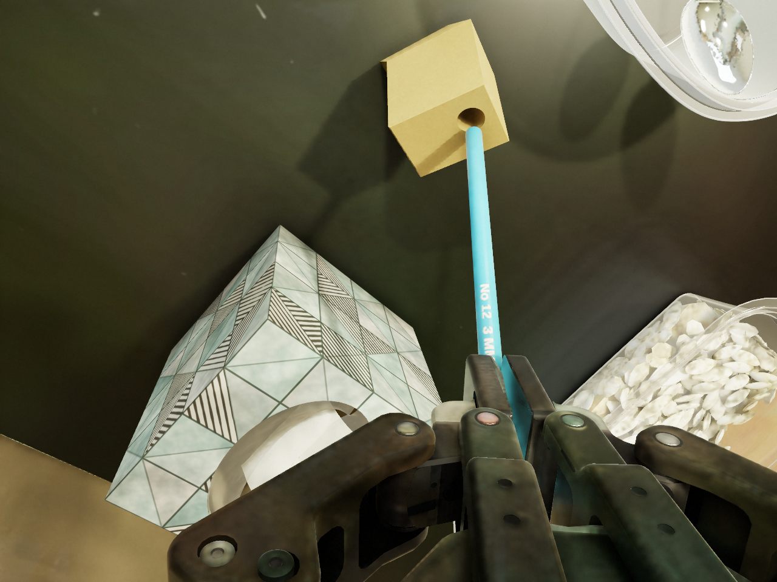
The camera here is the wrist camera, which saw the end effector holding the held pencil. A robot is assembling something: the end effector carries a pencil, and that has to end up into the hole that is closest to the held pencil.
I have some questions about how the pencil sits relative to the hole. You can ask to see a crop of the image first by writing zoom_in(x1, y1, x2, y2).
zoom_in(420, 80, 520, 180)
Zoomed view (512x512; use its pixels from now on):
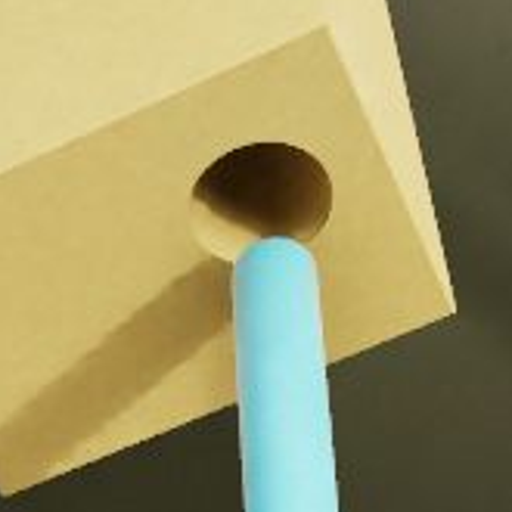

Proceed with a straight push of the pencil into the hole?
No. Swing the pencil's tail end 3° right, pivoting on its leading end. Move the pencil 4 mm closer to the camera. Then push it straight in.

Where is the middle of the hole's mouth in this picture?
(260, 204)

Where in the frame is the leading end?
(273, 267)

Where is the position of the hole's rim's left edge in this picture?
(188, 220)

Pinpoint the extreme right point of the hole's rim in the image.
(332, 188)

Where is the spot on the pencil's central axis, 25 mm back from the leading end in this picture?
(287, 459)

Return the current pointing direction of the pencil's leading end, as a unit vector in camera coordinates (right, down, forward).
[0.05, -0.80, 0.60]

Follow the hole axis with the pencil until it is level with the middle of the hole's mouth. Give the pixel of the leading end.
(269, 243)
